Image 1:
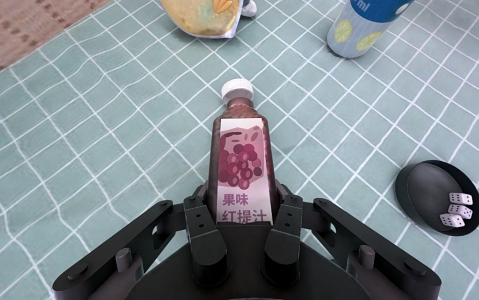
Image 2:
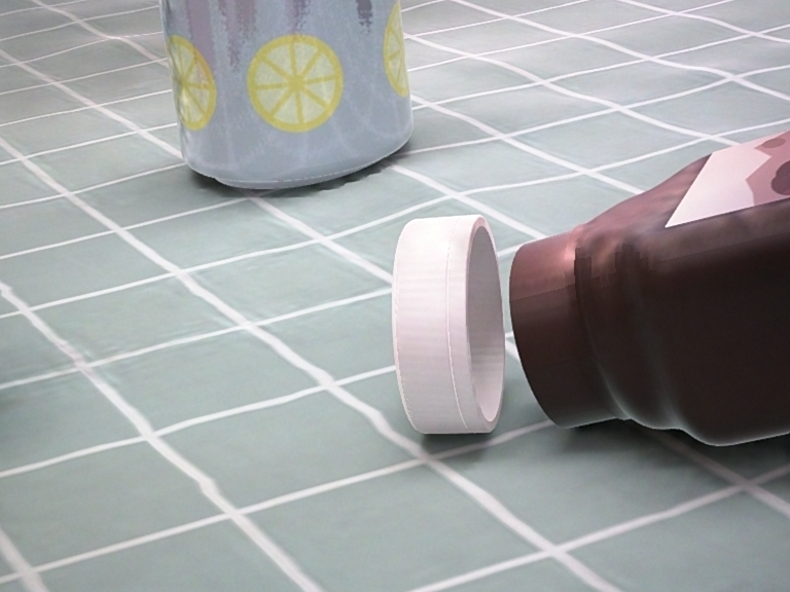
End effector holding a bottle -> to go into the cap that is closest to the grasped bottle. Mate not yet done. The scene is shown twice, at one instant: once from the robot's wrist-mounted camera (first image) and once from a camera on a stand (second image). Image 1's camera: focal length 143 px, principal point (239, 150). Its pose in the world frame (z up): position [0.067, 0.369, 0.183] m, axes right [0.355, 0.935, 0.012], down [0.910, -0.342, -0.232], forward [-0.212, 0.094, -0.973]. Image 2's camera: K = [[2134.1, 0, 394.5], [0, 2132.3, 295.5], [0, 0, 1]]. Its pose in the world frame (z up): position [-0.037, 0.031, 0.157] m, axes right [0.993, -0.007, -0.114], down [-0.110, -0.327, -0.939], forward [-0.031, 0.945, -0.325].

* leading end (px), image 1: (240, 107)
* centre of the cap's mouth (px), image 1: (238, 98)
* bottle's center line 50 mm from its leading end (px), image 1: (241, 141)
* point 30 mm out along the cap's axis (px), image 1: (242, 119)
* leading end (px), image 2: (549, 334)
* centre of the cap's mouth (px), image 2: (486, 323)
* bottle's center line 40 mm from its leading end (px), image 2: (753, 288)
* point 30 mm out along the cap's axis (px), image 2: (646, 317)
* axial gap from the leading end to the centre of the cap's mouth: 11.6 mm
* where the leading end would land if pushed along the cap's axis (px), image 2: (488, 337)
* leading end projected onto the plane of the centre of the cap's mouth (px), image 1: (238, 99)

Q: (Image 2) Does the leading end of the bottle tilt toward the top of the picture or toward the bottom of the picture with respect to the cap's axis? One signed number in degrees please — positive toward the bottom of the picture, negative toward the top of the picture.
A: 10

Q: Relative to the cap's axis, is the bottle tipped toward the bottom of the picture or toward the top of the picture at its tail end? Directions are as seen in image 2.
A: up

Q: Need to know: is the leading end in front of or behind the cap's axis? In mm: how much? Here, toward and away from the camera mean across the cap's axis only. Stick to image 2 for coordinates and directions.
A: behind, 1.6 mm

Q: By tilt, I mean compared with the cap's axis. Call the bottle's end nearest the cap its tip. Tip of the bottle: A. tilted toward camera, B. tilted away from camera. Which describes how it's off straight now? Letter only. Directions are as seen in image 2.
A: B

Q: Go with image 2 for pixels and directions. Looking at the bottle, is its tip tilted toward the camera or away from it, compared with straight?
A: away

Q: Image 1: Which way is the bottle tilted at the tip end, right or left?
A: Right
